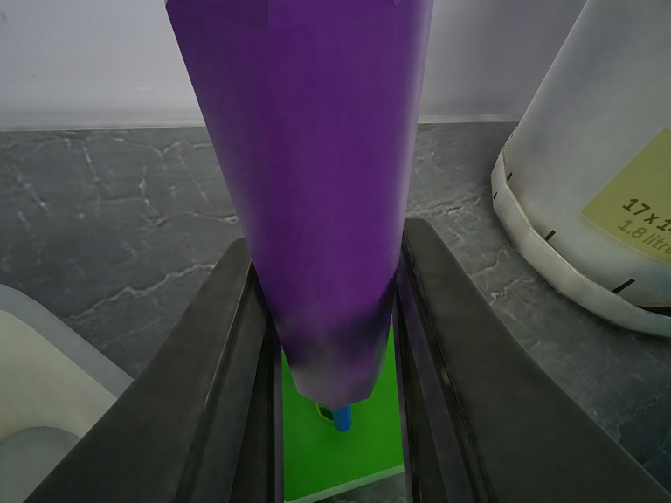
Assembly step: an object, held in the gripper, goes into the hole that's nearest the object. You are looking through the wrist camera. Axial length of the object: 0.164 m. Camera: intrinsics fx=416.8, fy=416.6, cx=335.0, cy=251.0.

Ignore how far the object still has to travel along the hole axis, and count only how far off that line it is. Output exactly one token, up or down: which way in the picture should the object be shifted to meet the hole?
up
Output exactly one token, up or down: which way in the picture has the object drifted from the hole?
down
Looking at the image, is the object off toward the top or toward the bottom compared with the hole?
It's off toward the bottom of the image.
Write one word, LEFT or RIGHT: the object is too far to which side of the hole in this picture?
RIGHT
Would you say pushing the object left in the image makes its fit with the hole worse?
No
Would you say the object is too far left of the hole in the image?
No
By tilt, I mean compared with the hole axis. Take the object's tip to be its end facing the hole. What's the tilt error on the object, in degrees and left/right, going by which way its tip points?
14° right
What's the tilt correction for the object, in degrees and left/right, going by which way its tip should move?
14° left
